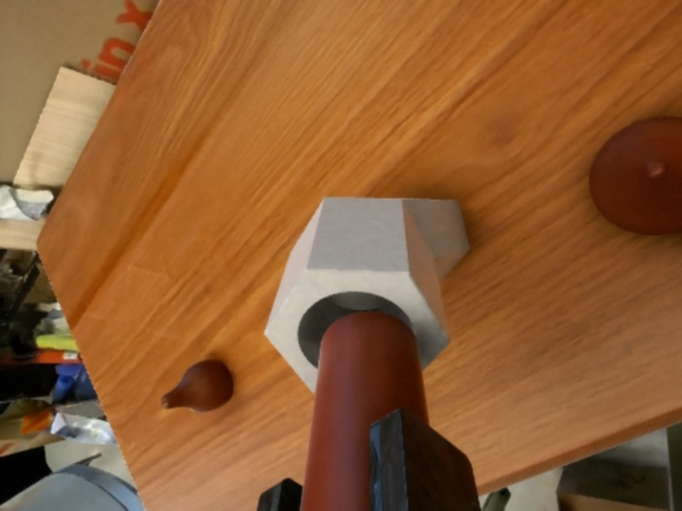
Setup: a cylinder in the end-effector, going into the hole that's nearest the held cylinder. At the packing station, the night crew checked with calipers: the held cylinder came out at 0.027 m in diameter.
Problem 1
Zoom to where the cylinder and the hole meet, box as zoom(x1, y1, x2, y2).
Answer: zoom(240, 121, 630, 511)
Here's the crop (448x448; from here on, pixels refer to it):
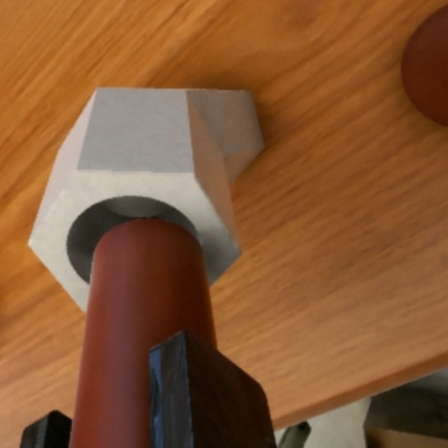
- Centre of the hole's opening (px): (133, 251)
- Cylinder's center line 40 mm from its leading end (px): (149, 418)
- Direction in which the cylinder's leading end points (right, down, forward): [0.05, -0.51, 0.86]
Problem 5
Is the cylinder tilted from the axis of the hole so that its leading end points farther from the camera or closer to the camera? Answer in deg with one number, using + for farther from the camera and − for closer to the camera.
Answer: 0.1
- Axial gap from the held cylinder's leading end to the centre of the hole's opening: 0.8 mm
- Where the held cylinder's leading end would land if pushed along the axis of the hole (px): (148, 259)
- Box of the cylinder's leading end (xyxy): [93, 217, 204, 301]
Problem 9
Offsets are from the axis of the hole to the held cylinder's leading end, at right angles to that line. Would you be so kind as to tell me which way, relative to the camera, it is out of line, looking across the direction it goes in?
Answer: Away from the camera
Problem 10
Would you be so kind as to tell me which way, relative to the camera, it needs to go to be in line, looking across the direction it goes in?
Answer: Toward the camera
